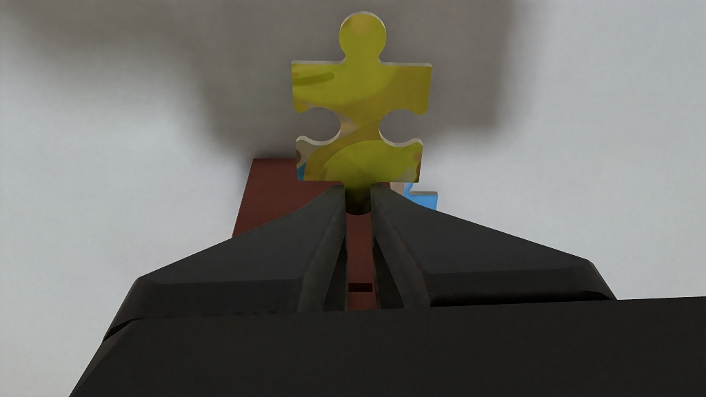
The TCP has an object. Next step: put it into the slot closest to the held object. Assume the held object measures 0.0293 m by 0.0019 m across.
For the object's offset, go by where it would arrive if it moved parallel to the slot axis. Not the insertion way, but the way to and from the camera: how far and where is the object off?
6.9 mm too far from the camera
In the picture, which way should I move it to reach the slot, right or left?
left
